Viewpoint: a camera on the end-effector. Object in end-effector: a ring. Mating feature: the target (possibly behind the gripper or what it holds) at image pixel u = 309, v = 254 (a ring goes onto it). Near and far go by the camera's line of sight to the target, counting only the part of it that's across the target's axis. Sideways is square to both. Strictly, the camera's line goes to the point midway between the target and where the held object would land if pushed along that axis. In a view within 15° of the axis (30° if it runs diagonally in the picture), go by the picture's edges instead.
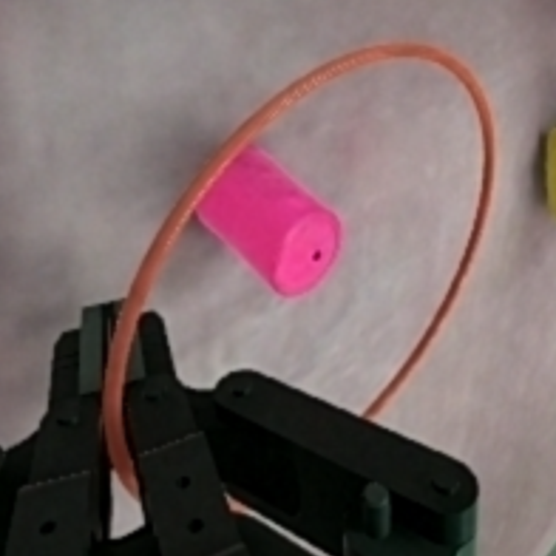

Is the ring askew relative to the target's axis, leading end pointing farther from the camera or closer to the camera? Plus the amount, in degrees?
2 degrees closer

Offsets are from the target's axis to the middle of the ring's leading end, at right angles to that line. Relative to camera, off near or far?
Far

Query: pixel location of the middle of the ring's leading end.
[340, 278]

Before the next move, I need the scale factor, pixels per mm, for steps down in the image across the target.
3.5

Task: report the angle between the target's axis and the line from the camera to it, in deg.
53

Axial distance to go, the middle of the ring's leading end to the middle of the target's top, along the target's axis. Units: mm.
7.9 mm

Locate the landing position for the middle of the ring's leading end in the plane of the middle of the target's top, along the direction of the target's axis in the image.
[322, 264]
